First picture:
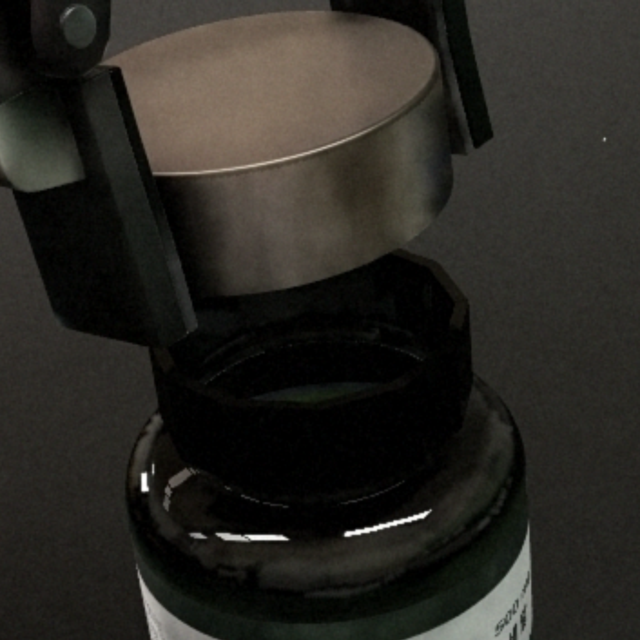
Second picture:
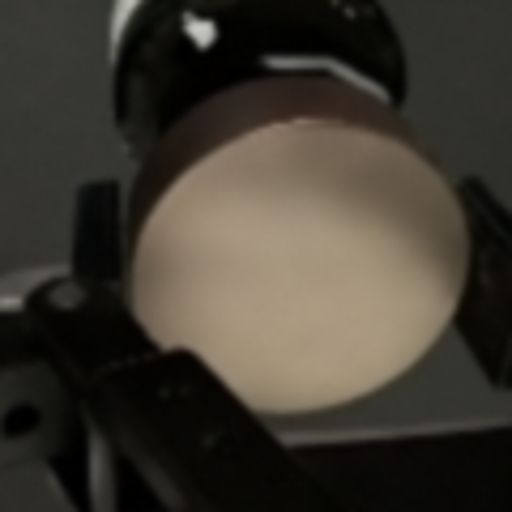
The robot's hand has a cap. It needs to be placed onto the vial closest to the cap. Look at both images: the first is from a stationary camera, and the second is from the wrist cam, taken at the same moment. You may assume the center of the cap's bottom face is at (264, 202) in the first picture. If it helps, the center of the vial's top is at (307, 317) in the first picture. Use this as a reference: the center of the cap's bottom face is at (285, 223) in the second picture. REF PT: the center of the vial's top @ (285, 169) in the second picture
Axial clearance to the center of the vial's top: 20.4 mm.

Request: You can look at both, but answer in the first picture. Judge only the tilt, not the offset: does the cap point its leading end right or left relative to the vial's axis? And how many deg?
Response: 3.6° right
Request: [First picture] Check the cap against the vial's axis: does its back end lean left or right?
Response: left
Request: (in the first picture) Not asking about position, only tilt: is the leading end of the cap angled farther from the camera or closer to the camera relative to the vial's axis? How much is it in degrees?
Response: 3.2° closer
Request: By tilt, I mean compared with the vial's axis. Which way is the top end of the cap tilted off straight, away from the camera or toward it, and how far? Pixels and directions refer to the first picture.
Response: Away from the camera, 3.2 degrees
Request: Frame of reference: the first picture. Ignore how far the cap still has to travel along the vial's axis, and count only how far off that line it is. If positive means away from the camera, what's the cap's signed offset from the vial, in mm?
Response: -0.8 mm
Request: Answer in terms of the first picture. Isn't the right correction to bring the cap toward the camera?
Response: No
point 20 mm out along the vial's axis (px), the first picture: (294, 199)
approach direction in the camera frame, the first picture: [0.08, 0.81, 0.59]
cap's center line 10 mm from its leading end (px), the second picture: (295, 254)
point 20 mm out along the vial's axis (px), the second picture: (304, 232)
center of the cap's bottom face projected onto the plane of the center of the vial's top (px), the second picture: (267, 159)
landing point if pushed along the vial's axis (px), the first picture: (279, 323)
